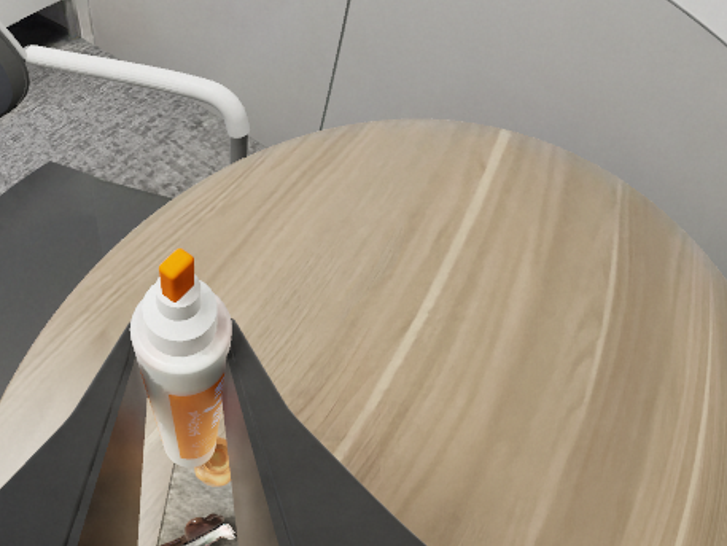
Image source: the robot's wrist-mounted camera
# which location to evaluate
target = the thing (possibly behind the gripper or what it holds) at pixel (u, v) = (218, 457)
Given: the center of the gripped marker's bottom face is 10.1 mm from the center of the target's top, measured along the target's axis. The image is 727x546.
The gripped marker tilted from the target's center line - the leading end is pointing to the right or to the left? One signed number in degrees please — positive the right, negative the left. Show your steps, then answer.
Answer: Leading end at [189, 443]
50 mm back along its center line: [186, 399]
If it were straight, that would be at [185, 405]
The difference has a component of 1.1 px to the right
At about 4.07 px/mm, that's 1.1 / 4.07 = 0.3 mm
Its back end leans asin(0.3 / 50) = 0° that way
=> 0

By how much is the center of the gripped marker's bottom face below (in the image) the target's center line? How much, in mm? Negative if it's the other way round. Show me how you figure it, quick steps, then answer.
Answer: Leading end at [189, 443], target at [218, 457]
Gap along the axis ≈ 10.1 mm
Pushed straight on, it lands at [190, 448]
Its miss has a component of 9.7 px toward the top of the picture
Scale that way ≈ 2.67 px/mm
Offset = 9.7 / 2.67 = 3.6 mm
=> -3.6

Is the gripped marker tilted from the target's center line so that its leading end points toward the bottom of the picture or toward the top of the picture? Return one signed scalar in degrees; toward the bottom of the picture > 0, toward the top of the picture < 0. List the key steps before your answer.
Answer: Leading end at [189, 443]
50 mm back along its center line: [186, 399]
If it were straight, that would be at [185, 405]
The difference has a component of 5.7 px toward the top of the picture
At about 3.86 px/mm, that's 5.7 / 3.86 = 1.5 mm
Its back end leans asin(1.5 / 50) = 2° that way, so its leading end points toward the bottom of the picture
=> 2
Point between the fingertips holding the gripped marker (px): [178, 329]
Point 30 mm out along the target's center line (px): [221, 442]
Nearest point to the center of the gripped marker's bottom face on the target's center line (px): [219, 453]
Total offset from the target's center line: 10.5 mm
